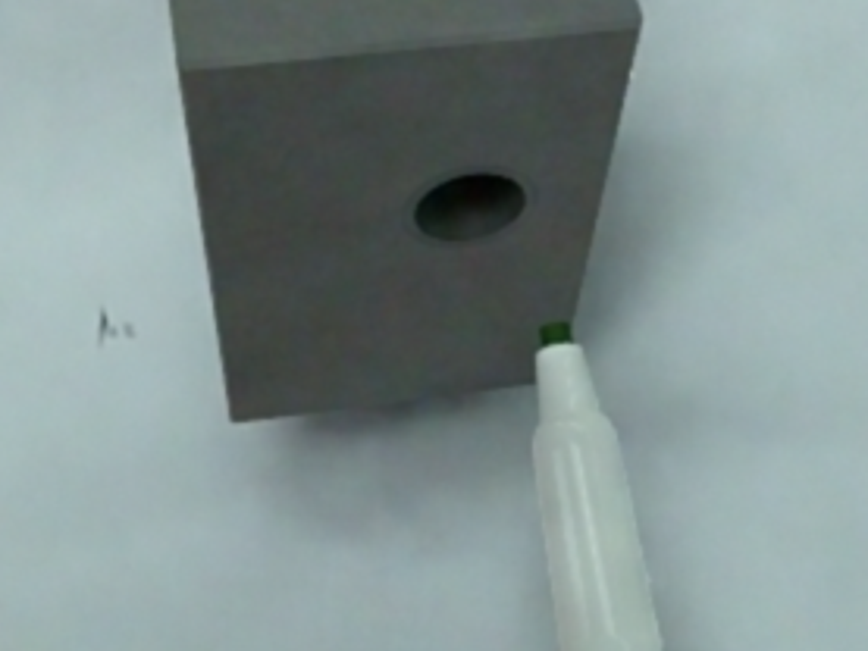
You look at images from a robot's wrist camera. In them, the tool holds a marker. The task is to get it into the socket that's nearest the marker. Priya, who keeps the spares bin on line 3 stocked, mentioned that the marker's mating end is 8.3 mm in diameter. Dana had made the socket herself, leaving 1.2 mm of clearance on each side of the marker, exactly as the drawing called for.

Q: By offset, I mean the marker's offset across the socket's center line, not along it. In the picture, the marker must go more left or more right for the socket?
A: More left
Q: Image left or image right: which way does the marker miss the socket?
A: Image right
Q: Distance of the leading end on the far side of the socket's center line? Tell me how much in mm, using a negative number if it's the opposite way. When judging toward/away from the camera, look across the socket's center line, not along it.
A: 2
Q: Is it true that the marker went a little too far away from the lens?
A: Yes
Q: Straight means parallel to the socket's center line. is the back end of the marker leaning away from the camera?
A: yes
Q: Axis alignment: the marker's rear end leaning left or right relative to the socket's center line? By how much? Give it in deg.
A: Left, 3°
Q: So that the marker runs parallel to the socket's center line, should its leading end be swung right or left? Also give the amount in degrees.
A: Left, 3°
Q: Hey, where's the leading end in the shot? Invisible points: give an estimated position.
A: (554, 328)
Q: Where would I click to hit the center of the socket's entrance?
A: (470, 208)
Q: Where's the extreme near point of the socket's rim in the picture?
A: (461, 175)
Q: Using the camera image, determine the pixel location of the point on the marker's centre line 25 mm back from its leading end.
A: (601, 593)
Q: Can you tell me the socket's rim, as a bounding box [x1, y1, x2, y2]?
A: [414, 173, 525, 241]
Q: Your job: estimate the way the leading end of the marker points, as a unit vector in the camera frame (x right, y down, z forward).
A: [-0.15, -0.92, 0.35]
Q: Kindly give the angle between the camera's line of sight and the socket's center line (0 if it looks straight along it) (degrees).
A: 56°
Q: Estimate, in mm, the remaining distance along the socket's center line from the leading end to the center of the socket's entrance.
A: 14 mm
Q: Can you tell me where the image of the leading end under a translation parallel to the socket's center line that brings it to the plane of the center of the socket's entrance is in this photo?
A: (525, 208)
